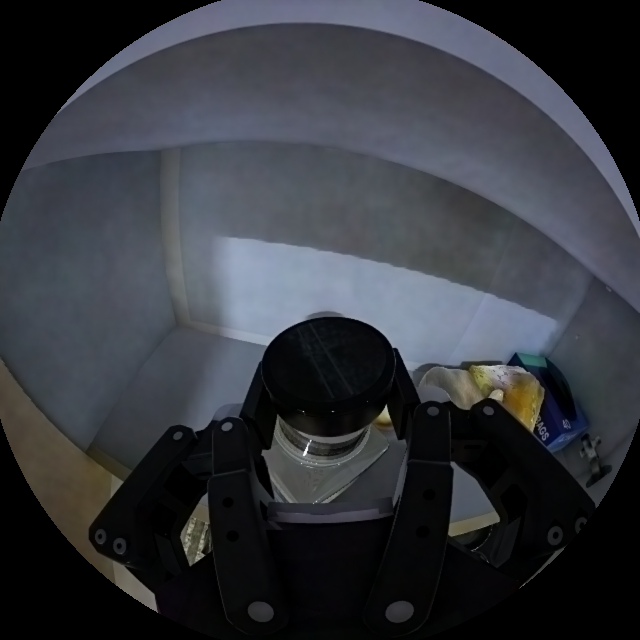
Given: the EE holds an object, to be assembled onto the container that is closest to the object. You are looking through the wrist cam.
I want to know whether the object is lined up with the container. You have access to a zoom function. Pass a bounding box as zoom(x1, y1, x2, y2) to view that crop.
zoom(220, 310, 400, 490)
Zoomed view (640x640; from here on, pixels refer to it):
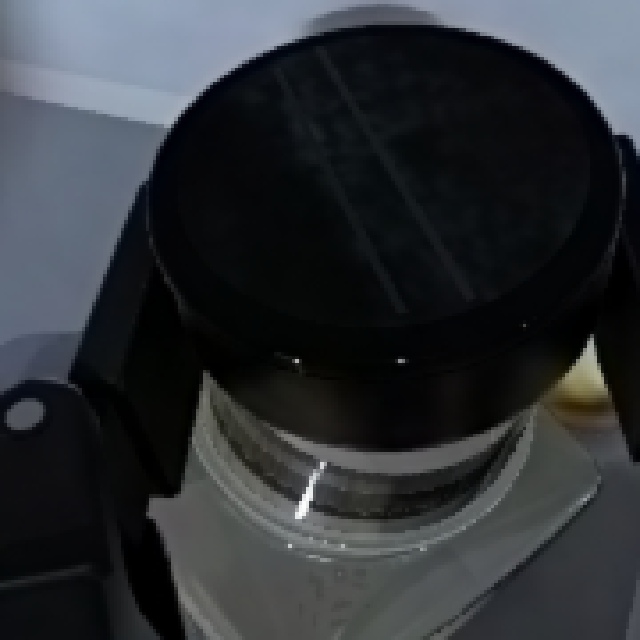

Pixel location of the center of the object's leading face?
(391, 263)

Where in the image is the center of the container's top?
(381, 327)

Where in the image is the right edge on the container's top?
(547, 374)

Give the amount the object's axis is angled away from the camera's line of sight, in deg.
39.0 deg

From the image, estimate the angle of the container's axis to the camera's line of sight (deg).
36.1 deg

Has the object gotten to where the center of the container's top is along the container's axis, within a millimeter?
no

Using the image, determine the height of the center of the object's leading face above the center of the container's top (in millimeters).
13.6 mm

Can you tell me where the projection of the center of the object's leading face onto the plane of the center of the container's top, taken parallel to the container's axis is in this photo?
(372, 323)

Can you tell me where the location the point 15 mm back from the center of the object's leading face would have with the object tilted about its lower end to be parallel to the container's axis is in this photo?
(415, 183)

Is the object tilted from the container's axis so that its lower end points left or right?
right

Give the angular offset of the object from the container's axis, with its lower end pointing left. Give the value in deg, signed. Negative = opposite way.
-13.6

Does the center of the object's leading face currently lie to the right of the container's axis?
no

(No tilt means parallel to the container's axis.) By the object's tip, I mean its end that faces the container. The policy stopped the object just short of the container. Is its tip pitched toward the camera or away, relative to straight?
Its tip is pitched away from the camera.
